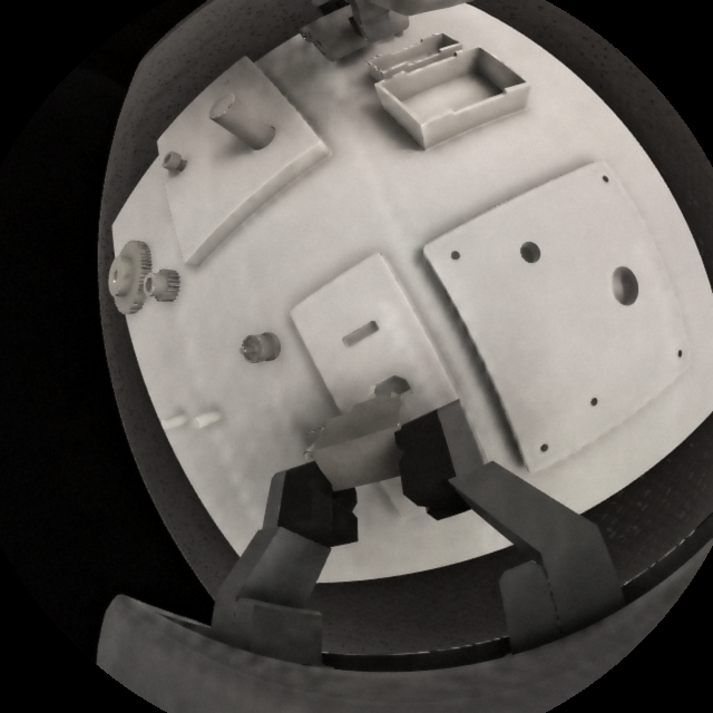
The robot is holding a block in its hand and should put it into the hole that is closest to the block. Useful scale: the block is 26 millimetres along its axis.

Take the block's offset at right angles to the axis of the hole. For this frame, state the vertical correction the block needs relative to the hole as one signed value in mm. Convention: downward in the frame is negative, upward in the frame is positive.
-2.8 mm
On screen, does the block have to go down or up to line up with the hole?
Down
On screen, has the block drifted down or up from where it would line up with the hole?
Up
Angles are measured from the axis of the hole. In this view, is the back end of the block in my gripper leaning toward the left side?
No
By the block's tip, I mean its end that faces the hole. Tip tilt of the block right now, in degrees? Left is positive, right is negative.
+7.0°
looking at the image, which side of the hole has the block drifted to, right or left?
right
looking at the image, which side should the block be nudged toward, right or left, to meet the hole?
left
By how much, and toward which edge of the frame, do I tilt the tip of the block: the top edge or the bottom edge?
8.1° toward the bottom edge
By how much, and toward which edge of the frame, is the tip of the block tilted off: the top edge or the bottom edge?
8.1° toward the top edge
